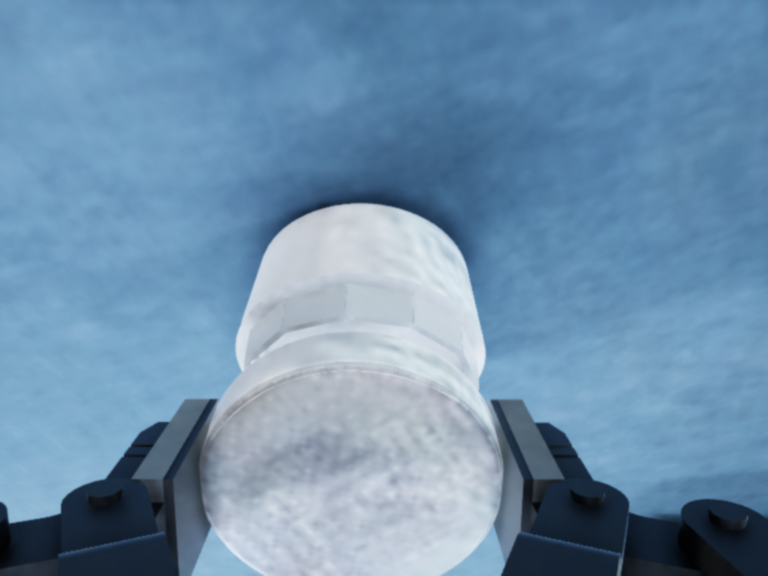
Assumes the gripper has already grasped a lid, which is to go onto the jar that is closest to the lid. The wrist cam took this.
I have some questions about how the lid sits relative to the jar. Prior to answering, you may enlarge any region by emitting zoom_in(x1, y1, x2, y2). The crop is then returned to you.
zoom_in(190, 116, 650, 576)
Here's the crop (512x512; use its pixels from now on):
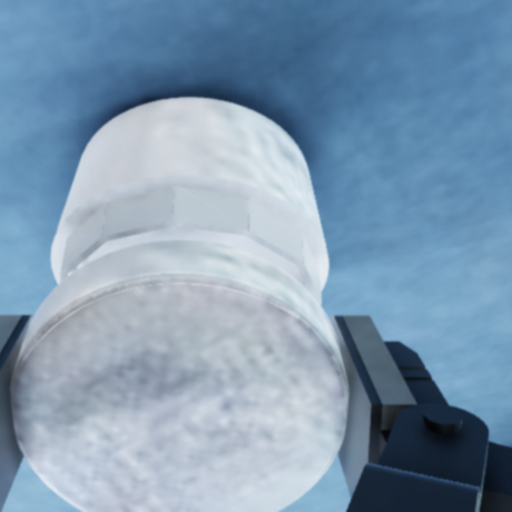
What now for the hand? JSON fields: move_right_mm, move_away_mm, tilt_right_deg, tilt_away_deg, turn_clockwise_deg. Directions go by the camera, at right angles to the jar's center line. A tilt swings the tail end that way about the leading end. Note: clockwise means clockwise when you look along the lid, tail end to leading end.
{"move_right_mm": 0.7, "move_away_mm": 0.1, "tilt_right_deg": -1, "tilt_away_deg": 20, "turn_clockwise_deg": 0}
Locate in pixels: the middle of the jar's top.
(188, 307)
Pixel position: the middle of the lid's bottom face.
(181, 373)
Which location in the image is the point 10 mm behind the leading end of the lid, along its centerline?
(180, 413)
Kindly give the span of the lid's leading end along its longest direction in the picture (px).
318 px
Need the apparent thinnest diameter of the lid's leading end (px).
251 px
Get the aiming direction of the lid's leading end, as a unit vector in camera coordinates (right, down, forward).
[-0.01, -0.45, 0.89]
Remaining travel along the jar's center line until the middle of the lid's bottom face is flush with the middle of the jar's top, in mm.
14.3 mm
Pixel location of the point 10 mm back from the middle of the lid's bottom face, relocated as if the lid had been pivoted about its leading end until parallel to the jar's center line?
(179, 426)
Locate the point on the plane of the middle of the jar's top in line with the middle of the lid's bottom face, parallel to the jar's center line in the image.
(185, 307)
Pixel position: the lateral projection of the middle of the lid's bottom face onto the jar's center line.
(185, 374)
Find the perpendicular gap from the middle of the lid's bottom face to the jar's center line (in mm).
0.7 mm
